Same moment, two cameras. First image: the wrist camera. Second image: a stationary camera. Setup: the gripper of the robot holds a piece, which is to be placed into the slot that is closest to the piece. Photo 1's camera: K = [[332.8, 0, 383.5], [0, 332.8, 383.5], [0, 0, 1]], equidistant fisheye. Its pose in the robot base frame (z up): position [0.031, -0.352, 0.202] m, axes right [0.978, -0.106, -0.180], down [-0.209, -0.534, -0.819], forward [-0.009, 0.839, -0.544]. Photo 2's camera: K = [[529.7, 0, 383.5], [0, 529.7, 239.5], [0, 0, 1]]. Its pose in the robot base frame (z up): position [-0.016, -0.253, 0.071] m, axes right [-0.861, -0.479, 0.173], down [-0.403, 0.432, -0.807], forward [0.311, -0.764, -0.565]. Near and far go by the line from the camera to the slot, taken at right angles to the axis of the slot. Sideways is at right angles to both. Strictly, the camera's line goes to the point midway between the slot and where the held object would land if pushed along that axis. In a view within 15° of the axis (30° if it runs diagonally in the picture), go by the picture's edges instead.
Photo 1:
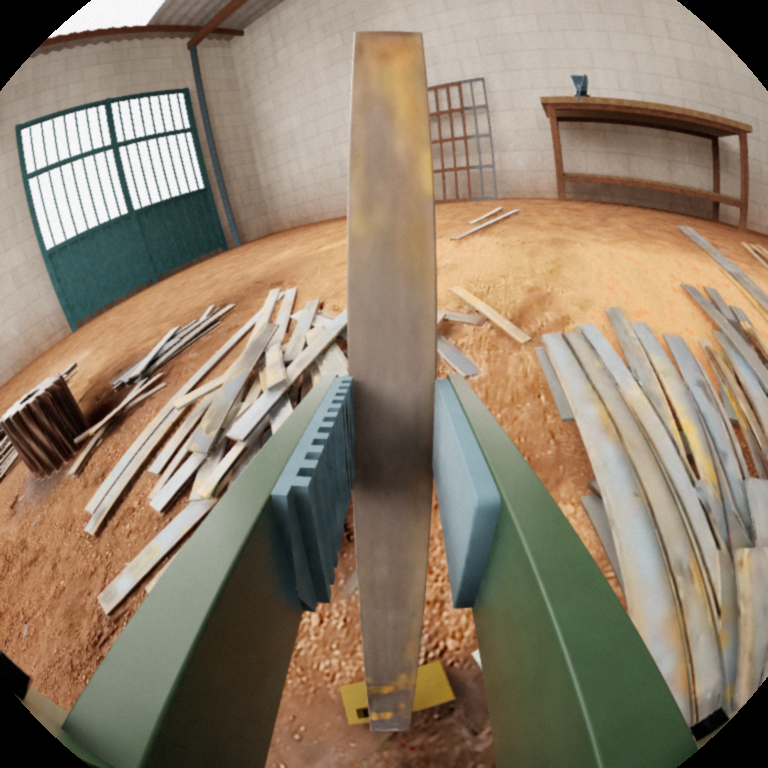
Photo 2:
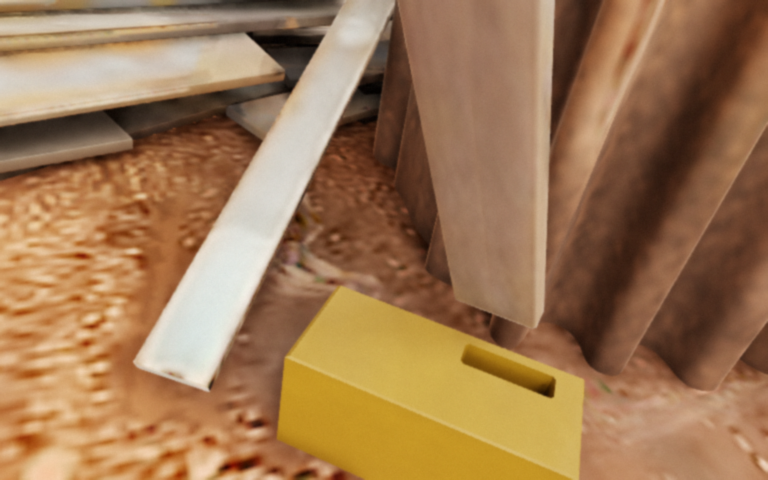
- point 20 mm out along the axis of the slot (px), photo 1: [367, 710]
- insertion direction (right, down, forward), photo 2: [-0.17, 0.81, 0.56]
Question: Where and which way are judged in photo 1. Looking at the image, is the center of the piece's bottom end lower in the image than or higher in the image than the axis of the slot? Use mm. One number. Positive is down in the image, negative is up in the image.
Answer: 10.4
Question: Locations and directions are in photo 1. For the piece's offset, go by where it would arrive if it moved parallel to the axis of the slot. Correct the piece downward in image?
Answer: No
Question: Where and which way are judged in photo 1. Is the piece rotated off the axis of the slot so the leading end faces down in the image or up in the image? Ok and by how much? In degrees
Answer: down, 24°
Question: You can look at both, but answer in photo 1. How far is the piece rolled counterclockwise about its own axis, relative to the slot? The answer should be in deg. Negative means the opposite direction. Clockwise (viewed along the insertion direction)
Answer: -12
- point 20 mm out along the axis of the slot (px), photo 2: [537, 305]
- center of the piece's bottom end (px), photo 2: [497, 303]
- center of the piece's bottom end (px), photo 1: [390, 726]
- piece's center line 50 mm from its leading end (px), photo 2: [484, 144]
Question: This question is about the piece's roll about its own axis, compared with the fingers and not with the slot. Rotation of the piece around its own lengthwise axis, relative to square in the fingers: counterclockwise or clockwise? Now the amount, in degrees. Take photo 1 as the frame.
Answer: counterclockwise, 3°
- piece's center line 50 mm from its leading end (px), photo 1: [390, 690]
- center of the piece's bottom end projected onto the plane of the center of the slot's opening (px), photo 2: [489, 325]
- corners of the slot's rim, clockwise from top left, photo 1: [355, 709], [391, 701], [394, 711], [358, 719]
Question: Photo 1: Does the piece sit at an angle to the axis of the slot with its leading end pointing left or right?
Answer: left
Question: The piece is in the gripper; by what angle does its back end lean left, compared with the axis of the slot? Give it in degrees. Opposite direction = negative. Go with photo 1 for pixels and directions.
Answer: -9
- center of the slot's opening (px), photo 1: [374, 710]
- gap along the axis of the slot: 7.2 mm
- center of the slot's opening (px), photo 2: [508, 370]
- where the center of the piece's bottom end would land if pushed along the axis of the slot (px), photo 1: [392, 726]
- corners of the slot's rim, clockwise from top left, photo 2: [466, 342], [556, 377], [553, 399], [459, 362]
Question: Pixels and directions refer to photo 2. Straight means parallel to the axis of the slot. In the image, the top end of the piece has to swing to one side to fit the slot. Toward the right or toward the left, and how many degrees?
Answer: Toward the right, 13°
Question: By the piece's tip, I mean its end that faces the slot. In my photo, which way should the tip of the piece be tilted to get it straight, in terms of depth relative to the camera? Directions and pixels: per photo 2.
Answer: Toward the camera
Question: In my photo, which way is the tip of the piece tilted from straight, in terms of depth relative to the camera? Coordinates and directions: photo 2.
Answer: Away from the camera
